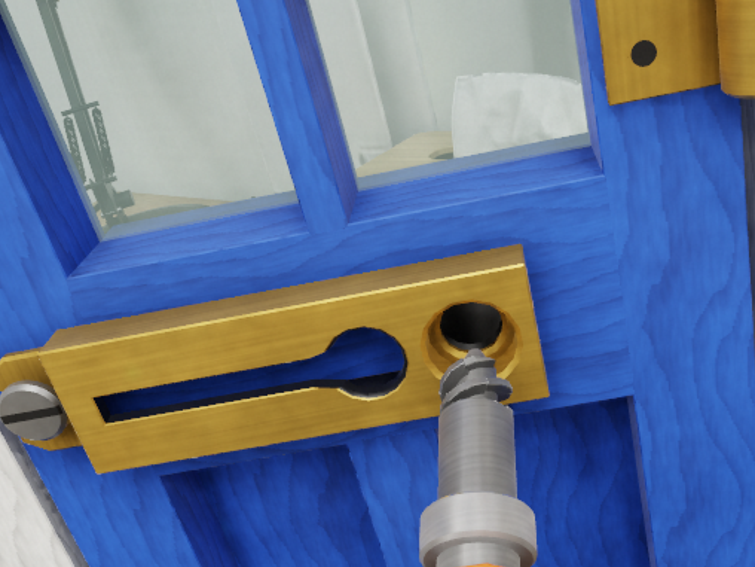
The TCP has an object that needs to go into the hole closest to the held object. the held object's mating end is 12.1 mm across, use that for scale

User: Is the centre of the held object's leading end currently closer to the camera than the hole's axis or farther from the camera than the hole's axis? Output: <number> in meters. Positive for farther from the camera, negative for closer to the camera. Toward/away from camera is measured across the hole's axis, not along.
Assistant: -0.0091

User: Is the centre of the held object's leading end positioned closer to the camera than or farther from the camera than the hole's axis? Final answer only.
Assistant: closer

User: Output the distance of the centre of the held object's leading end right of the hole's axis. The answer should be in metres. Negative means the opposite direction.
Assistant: 0.0007

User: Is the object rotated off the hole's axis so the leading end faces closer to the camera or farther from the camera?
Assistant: closer

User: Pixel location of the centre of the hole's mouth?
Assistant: (471, 344)

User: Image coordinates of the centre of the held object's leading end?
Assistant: (475, 351)

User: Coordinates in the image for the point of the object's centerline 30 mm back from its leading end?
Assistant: (477, 509)

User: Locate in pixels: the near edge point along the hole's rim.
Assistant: (470, 303)

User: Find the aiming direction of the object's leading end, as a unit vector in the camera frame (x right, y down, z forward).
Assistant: [-0.01, -0.77, 0.64]

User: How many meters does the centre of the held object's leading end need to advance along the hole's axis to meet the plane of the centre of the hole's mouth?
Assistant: 0.0182 m

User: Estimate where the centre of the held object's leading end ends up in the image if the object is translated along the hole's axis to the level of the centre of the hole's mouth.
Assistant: (474, 302)

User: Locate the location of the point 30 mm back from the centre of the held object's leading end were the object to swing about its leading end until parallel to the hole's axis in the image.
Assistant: (477, 458)
